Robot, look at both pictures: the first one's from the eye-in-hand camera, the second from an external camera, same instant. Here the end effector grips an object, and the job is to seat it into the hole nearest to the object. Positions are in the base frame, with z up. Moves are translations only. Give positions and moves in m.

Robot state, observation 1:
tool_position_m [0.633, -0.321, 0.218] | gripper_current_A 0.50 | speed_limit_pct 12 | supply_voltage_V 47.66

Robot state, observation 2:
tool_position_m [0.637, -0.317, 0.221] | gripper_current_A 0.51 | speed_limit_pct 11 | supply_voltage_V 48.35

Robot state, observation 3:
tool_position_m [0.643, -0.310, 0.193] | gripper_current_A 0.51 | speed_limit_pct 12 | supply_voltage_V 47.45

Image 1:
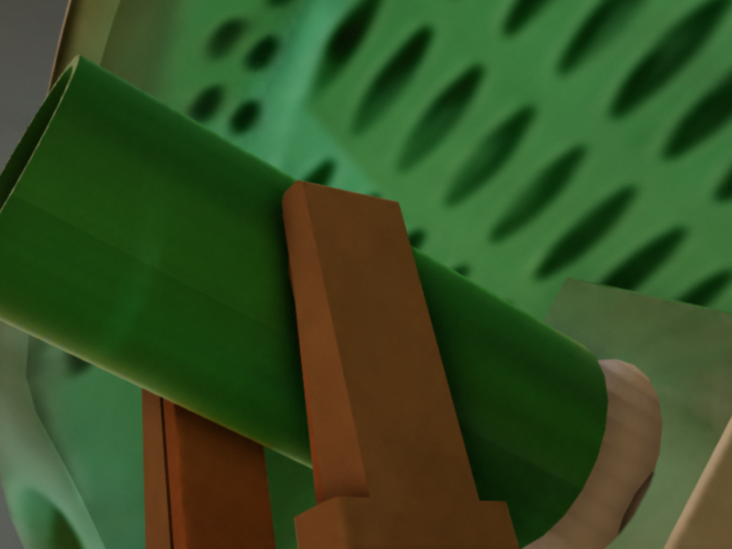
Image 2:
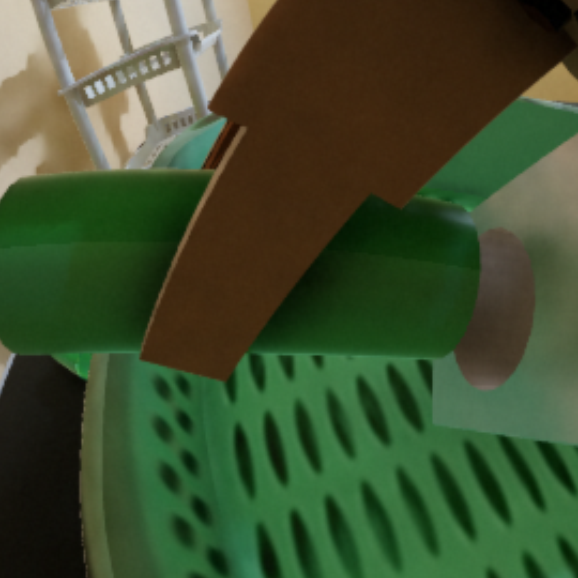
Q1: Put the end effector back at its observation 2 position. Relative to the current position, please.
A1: [-0.006, -0.007, 0.028]
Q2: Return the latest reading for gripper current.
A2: 0.51 A
